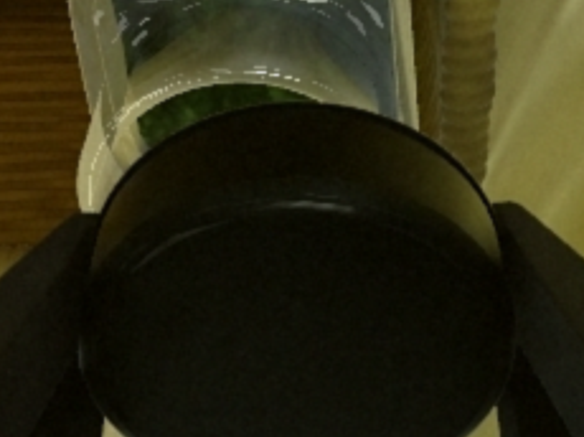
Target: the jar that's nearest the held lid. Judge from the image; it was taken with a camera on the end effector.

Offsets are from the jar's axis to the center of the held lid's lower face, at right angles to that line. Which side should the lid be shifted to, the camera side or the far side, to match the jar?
The camera side, 2 mm.
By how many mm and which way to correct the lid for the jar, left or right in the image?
6 mm left
